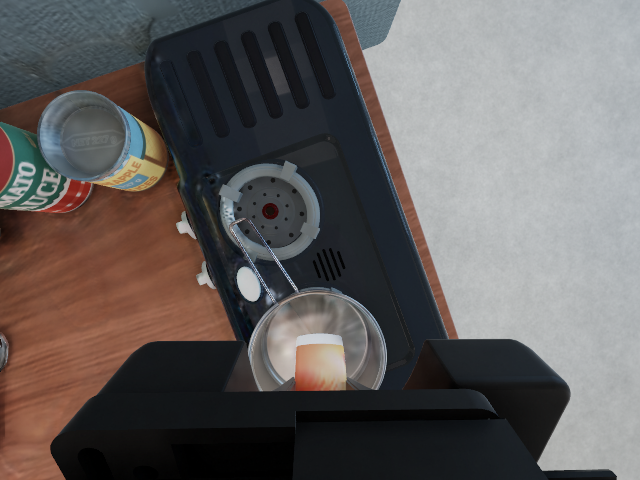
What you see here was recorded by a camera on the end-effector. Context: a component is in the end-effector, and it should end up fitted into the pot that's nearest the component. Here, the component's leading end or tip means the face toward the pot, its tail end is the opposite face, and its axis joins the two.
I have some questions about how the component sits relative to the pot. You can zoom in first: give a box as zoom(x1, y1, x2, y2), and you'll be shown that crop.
zoom(160, 230, 410, 480)
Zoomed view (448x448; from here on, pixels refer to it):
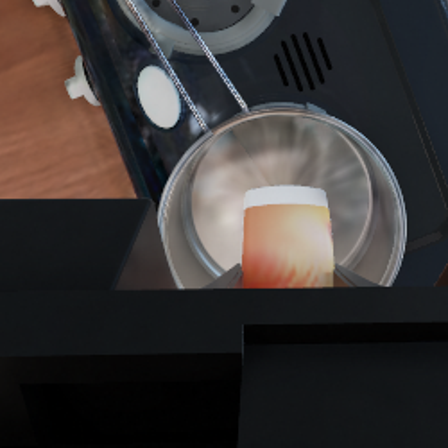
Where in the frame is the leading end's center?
(285, 270)
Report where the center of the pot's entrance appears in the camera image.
(283, 232)
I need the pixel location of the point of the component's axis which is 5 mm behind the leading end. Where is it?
(285, 278)
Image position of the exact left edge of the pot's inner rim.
(164, 240)
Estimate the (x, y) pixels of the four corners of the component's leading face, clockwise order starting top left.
(244, 184), (324, 183), (325, 356), (244, 358)
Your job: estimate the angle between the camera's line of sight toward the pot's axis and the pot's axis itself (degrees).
27°
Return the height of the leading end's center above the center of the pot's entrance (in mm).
24.4 mm
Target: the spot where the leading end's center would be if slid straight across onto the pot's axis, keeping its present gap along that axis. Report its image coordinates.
(285, 268)
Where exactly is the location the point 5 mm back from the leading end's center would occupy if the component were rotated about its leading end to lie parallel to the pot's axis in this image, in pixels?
(285, 279)
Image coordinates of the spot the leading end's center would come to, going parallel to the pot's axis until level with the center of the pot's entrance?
(283, 234)
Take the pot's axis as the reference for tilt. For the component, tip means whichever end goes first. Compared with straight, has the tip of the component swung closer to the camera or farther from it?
farther
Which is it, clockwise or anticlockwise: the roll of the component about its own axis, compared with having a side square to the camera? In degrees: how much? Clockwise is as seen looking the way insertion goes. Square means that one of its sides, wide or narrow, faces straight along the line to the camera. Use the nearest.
clockwise, 3°
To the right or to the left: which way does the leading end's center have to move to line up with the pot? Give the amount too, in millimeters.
right, 0.1 mm
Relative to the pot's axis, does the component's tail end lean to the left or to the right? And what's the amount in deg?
0°
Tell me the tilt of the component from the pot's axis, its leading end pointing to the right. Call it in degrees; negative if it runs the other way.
0
